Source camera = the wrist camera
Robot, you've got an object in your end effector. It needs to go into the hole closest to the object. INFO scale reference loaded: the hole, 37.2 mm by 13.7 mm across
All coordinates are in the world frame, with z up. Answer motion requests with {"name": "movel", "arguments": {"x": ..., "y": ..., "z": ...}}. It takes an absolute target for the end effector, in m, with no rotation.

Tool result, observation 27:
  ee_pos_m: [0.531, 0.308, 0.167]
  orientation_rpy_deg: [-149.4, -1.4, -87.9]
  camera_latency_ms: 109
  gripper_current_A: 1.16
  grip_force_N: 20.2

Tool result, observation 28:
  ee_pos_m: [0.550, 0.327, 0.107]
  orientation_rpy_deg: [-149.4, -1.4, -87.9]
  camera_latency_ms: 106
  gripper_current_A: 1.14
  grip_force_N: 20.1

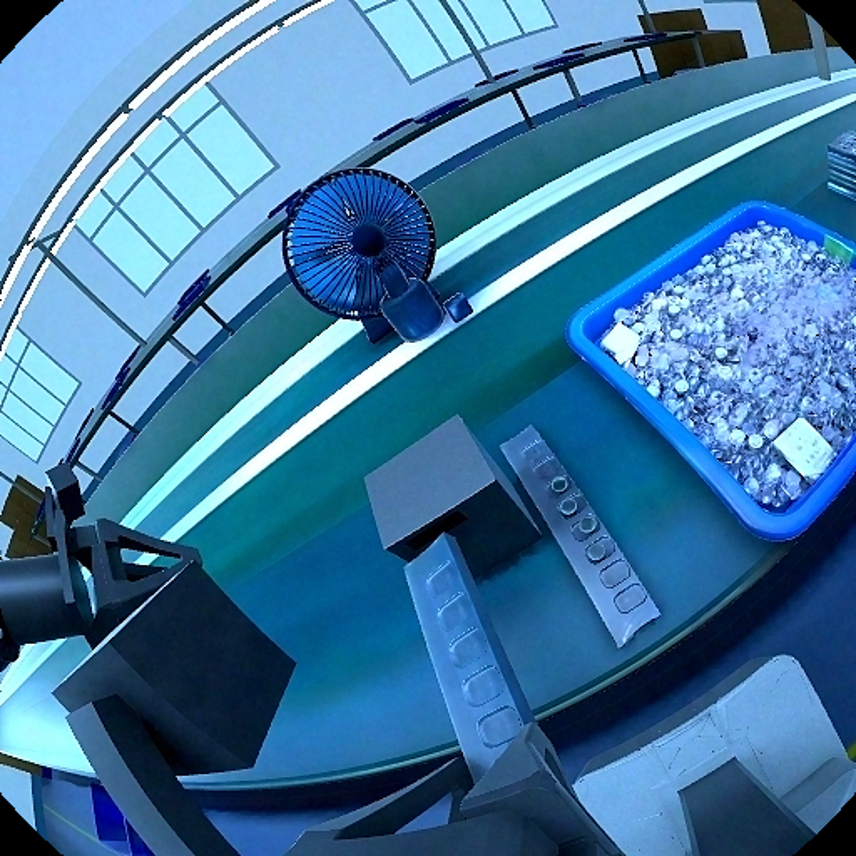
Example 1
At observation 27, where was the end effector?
[0.531, 0.308, 0.167]
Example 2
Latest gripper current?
1.14 A
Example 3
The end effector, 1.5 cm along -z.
{"name": "movel", "arguments": {"x": 0.550, "y": 0.327, "z": 0.092}}
